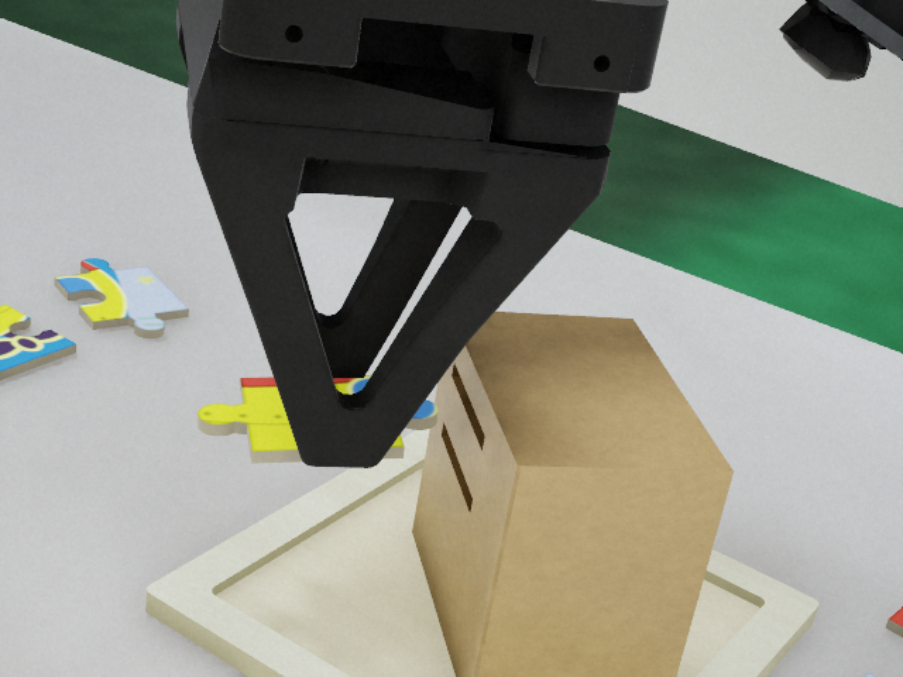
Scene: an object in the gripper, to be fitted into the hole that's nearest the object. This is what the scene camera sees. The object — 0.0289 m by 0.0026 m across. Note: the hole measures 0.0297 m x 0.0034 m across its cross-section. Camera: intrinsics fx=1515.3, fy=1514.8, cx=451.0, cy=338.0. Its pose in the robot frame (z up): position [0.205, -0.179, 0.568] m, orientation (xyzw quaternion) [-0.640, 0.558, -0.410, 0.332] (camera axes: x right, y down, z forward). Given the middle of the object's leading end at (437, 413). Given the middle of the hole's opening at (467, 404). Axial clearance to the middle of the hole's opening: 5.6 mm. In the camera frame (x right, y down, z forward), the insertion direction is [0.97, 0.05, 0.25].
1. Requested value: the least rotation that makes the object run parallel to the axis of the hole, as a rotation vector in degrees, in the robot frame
[4, 1, 0]

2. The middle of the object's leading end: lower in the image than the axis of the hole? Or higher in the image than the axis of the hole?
lower

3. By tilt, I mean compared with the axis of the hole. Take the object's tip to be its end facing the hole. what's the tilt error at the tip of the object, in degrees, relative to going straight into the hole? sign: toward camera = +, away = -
+2°

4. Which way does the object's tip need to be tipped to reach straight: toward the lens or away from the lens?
Away from the lens, by 2°.

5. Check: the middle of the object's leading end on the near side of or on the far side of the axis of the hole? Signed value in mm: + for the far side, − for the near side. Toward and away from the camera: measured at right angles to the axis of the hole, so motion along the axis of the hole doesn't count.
2

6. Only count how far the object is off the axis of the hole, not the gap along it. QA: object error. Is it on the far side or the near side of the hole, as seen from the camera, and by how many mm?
Far side, 2 mm

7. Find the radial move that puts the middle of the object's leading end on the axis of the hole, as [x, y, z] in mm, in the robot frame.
[-0.7, -0.2, 2.6]

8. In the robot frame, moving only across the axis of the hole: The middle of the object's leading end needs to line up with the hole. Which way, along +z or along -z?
+z

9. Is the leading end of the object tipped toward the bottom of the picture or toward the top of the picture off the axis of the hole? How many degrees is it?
up, 4°

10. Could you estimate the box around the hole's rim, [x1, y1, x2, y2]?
[451, 361, 485, 451]

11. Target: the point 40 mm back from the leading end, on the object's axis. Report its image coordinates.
(236, 419)

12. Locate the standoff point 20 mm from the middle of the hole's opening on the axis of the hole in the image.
(369, 401)

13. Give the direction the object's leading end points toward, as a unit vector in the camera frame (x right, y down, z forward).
[0.98, -0.02, 0.21]

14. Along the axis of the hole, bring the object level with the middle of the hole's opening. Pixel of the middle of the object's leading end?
(464, 414)
